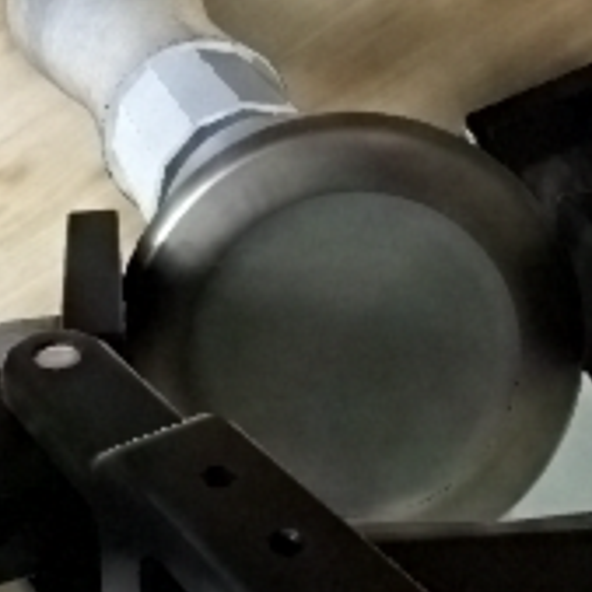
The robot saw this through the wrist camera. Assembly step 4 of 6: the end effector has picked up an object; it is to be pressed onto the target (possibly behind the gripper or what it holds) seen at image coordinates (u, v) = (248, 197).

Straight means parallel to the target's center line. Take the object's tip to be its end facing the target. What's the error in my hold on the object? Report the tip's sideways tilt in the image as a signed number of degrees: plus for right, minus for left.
11°
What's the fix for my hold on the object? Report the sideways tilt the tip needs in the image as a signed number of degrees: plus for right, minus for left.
-11°
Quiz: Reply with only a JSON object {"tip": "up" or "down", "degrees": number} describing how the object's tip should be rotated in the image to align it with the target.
{"tip": "up", "degrees": 12}
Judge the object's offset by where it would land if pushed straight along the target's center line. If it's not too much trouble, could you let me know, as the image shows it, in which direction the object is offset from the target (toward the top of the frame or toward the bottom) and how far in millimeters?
Toward the top of the frame, 2 mm
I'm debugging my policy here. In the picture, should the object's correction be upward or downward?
Downward
